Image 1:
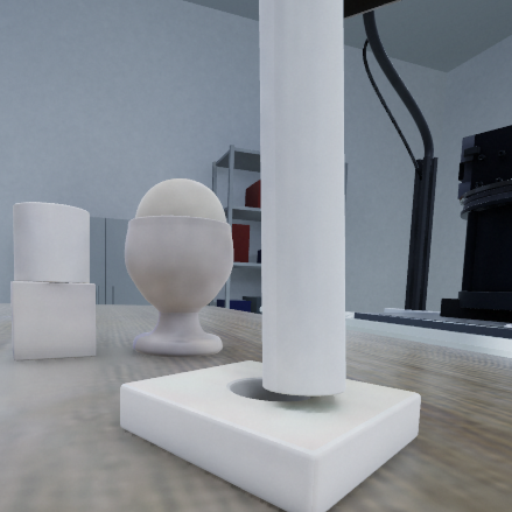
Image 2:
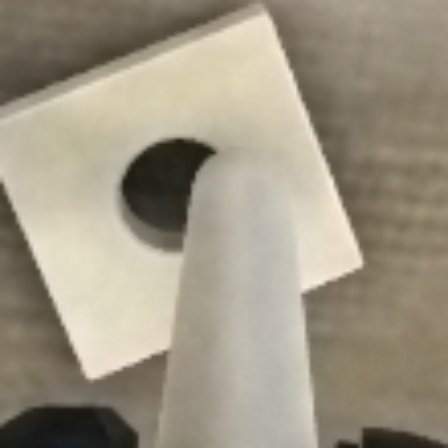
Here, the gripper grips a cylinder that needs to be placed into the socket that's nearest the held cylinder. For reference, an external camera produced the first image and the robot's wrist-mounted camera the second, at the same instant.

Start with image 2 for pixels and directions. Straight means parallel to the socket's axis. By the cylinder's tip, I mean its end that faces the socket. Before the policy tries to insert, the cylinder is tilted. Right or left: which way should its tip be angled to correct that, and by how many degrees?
Left, 4 degrees

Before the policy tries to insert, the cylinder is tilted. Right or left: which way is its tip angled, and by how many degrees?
Right, 4 degrees

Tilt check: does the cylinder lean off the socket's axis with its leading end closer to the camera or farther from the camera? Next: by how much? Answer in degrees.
farther, 2°

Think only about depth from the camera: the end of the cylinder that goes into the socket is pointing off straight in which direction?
Away from the camera
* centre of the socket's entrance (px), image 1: (271, 388)
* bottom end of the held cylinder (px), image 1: (303, 388)
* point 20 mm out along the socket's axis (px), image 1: (276, 290)
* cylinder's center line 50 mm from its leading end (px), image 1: (305, 113)
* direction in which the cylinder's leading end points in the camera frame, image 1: [0.00, 1.00, 0.02]
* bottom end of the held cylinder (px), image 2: (241, 194)
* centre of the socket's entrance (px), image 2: (177, 195)
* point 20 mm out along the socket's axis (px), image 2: (184, 241)
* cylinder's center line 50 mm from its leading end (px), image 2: (244, 327)
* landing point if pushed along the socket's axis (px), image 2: (240, 189)
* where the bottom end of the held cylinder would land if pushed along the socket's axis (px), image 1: (302, 400)
